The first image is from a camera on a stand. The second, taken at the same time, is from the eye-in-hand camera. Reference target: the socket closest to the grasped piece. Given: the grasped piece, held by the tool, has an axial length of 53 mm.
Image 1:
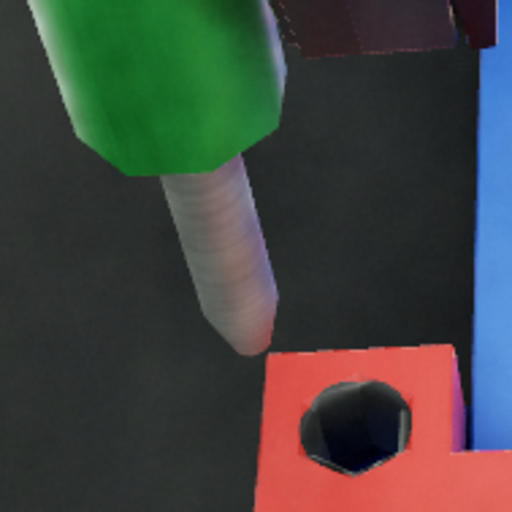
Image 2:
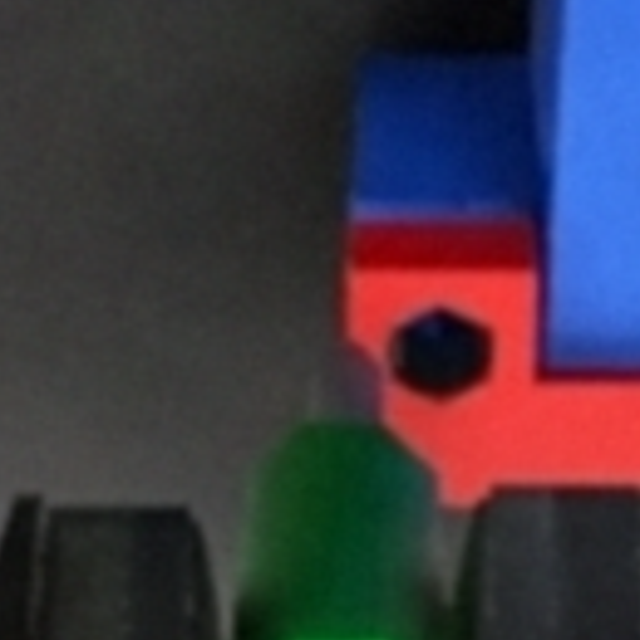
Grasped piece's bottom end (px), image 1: (252, 344)
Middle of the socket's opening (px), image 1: (356, 424)
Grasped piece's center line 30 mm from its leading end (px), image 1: (164, 41)
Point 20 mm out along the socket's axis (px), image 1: (312, 264)
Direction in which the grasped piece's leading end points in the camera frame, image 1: [0.09, 0.55, 0.83]
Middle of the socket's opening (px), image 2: (440, 352)
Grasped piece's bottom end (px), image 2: (350, 353)
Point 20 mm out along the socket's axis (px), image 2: (442, 481)
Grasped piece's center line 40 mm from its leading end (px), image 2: (340, 618)
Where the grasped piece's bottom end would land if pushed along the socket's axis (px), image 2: (352, 314)
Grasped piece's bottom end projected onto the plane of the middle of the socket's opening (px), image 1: (268, 392)
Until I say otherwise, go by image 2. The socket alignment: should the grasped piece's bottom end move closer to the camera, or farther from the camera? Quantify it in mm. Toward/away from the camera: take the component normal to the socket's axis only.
Farther, 3.7 mm
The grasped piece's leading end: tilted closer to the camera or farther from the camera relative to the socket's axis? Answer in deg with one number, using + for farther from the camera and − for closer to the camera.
3.8
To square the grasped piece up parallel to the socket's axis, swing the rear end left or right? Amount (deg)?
Left, 0.5 degrees
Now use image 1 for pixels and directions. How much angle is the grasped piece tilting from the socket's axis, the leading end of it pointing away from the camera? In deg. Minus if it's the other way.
-3.5
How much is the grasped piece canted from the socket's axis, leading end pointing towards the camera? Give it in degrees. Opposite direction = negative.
3.5
